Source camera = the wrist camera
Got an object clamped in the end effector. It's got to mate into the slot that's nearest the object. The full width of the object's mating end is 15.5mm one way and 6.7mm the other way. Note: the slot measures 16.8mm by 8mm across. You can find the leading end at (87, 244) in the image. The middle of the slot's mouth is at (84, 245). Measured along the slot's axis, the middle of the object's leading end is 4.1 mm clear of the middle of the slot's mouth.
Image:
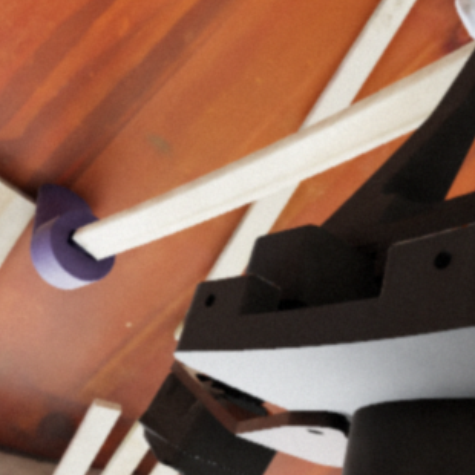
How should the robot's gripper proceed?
Twist the object 9° counterclockwise, as seen from its rear end. Then slide it straight in.
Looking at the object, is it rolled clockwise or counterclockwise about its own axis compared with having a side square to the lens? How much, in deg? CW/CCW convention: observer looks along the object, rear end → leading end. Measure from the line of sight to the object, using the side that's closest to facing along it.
counterclockwise, 30°
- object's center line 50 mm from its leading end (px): (143, 222)
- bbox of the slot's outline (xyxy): [65, 228, 101, 262]
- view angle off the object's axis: 30°
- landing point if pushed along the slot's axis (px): (83, 246)
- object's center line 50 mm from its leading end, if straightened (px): (142, 219)
